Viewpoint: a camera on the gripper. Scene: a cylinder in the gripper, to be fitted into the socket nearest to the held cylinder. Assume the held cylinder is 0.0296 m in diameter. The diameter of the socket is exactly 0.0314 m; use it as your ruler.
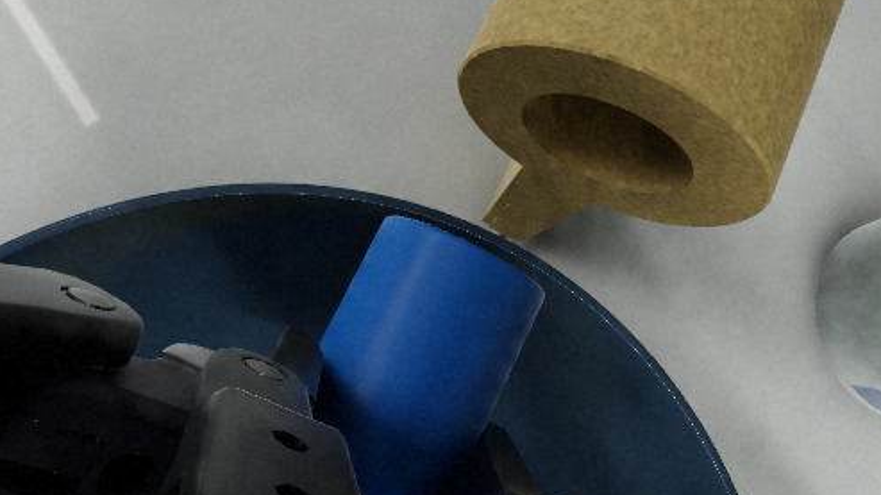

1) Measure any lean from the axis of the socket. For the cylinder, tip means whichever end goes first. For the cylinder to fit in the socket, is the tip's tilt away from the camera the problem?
No
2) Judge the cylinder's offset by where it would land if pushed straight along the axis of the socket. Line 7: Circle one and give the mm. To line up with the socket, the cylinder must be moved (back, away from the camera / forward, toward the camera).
Forward, toward the camera, 1.8 mm
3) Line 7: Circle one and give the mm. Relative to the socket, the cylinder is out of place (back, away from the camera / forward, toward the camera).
Back, away from the camera, 1.8 mm
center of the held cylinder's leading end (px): (465, 256)
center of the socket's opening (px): (604, 146)
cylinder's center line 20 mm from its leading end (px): (411, 366)
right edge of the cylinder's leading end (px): (545, 295)
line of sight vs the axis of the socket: 66°
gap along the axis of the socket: 27.7 mm
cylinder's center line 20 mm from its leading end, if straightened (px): (412, 366)
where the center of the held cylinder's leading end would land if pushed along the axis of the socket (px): (531, 118)
